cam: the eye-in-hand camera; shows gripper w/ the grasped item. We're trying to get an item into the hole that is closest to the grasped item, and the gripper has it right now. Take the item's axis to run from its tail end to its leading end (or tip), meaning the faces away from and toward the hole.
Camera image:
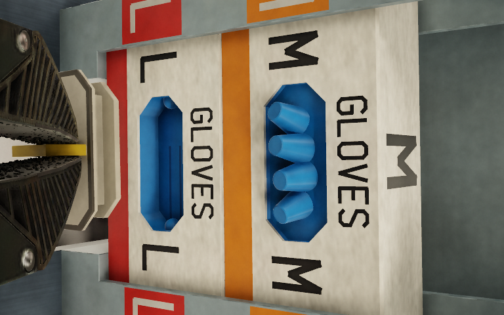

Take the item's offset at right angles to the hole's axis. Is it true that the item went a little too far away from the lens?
No

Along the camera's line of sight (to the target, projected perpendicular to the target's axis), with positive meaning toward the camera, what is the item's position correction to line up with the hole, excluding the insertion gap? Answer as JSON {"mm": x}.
{"mm": -1.9}

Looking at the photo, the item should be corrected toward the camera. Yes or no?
No

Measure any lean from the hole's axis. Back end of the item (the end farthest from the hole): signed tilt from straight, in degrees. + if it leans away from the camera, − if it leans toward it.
3°

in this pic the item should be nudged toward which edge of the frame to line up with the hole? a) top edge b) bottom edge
b

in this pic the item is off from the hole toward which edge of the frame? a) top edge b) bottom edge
a
